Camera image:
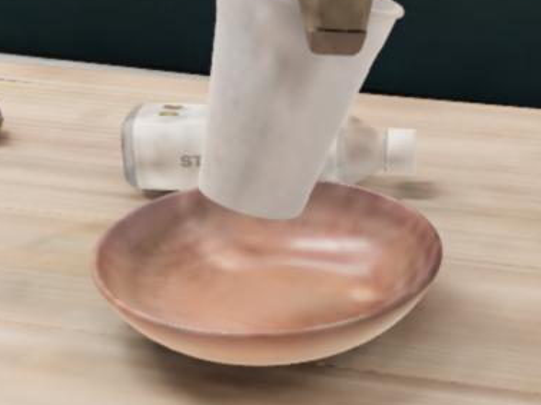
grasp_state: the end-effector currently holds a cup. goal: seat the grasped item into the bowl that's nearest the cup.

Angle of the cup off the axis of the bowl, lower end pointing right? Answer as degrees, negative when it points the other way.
-17
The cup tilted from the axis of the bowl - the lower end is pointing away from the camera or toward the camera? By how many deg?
6° toward
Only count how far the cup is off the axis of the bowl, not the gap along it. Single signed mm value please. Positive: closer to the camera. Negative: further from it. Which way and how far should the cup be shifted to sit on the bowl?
-16.2
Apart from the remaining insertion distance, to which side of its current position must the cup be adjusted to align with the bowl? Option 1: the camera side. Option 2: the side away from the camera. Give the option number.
2
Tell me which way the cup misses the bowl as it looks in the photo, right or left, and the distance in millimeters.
Left, 9.3 millimeters
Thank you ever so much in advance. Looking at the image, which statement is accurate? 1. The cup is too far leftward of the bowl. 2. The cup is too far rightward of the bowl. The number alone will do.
1
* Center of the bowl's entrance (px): [268, 245]
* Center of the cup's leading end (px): [250, 198]
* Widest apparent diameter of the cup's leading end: 107 px
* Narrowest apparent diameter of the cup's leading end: 32 px
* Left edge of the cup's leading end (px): [197, 185]
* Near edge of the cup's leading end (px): [252, 216]
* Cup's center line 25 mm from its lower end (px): [261, 158]
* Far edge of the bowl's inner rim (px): [264, 178]
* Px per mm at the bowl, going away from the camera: 0.7
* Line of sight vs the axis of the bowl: 63°
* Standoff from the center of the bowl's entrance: 38.8 mm
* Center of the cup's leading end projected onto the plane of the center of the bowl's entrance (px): [253, 258]
